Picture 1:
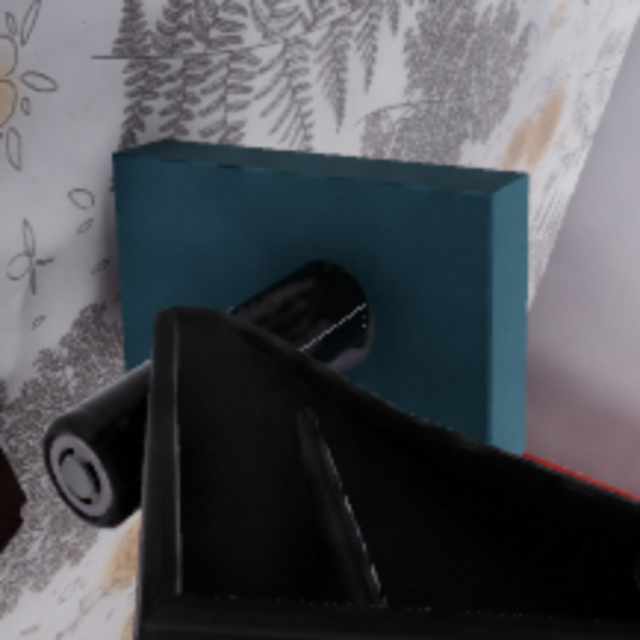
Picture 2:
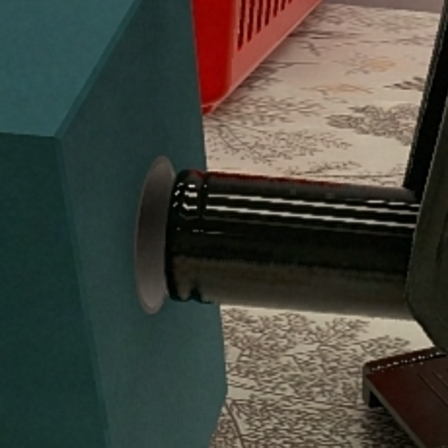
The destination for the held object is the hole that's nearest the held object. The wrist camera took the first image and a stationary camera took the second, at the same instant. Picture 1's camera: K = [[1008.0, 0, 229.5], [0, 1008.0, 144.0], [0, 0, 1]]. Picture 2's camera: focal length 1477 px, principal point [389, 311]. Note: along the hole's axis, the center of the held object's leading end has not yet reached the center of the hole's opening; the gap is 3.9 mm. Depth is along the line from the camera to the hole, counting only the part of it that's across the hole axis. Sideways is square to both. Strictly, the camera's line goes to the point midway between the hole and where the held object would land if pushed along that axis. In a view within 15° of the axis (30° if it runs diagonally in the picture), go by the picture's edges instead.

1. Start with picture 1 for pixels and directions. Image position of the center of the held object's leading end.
[332, 301]

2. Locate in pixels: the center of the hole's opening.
[324, 316]

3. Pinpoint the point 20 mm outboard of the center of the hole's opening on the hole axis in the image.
[270, 349]

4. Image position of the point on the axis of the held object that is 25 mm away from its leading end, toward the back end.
[253, 356]

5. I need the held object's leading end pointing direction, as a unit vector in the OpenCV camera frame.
[0.64, -0.28, 0.71]

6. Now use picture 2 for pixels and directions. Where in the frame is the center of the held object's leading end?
[171, 234]

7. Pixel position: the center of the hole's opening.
[157, 235]

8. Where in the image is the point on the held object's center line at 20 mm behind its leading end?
[315, 247]

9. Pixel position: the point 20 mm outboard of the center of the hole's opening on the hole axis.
[294, 247]

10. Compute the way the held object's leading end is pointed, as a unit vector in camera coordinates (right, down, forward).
[-1.00, -0.09, -0.04]

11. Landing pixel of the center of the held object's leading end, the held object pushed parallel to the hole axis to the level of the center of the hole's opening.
[144, 232]

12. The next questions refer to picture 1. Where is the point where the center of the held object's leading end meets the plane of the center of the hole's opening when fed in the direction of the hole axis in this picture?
[342, 295]

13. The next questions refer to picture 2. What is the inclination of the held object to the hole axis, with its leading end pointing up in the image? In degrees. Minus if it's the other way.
0

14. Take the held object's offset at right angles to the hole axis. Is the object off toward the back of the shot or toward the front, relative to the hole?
Toward the front

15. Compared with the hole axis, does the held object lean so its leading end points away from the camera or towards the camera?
Towards

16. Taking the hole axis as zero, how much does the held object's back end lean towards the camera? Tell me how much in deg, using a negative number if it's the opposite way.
-9
